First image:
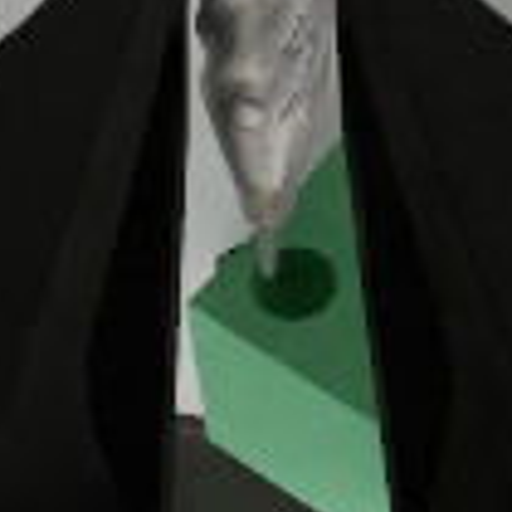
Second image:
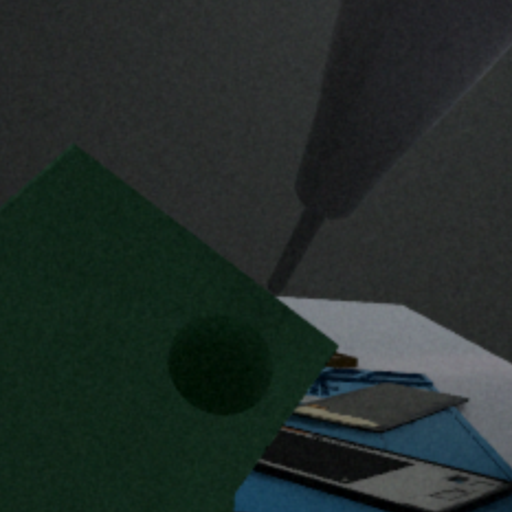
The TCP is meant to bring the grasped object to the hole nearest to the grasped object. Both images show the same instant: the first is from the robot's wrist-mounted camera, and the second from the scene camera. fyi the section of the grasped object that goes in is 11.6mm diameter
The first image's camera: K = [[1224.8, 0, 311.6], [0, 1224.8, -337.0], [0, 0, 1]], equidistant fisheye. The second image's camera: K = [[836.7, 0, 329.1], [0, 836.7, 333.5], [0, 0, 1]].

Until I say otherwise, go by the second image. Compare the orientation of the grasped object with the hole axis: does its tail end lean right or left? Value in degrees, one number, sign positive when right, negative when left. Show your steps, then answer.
Leading end at (275, 286)
30 mm back along its center line: (377, 100)
If it were straight, that would be at (383, 120)
The difference has a component of 5.4 px left
At about 11.93 px/mm, that's 5.4 / 11.93 = 0.5 mm
Its tail end leans asin(0.5 / 30) = 1° that way, so its leading end points right
Answer: -1
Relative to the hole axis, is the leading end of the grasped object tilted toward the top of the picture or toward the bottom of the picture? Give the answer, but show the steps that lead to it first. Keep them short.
Leading end at (275, 286)
30 mm back along its center line: (377, 100)
If it were straight, that would be at (383, 120)
The difference has a component of 19.6 px toward the top of the picture
At about 10.08 px/mm, that's 19.6 / 10.08 = 1.9 mm
Its tail end leans asin(1.9 / 30) = 4° that way, so its leading end points toward the bottom of the picture
Answer: Down
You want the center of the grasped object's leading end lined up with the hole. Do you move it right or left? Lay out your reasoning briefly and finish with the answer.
Leading end at (275, 286), hole at (221, 363)
Gap along the axis ≈ 12.1 mm
Pushed straight in, it lands at (247, 329)
Its miss has a component of 24.0 px right
Scale that way ≈ 8.18 px/mm
Offset = 24.0 / 8.18 = 2.9 mm
Answer: Left
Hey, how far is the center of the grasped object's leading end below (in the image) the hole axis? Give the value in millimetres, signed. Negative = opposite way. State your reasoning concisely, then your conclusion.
Leading end at (275, 286), hole at (221, 363)
Gap along the axis ≈ 12.1 mm
Pushed straight in, it lands at (247, 329)
Its miss has a component of 38.1 px toward the top of the picture
Scale that way ≈ 7.63 px/mm
Offset = 38.1 / 7.63 = 5.0 mm
Answer: -5.0
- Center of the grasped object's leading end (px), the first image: (268, 269)
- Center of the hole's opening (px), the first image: (293, 282)
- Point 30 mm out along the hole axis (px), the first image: (292, 168)
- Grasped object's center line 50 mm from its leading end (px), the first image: (262, 56)
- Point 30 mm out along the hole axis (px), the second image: (299, 242)
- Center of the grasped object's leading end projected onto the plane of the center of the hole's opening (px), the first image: (270, 310)
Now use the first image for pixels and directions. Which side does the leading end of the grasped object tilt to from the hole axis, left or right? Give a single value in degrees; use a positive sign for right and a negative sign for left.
0
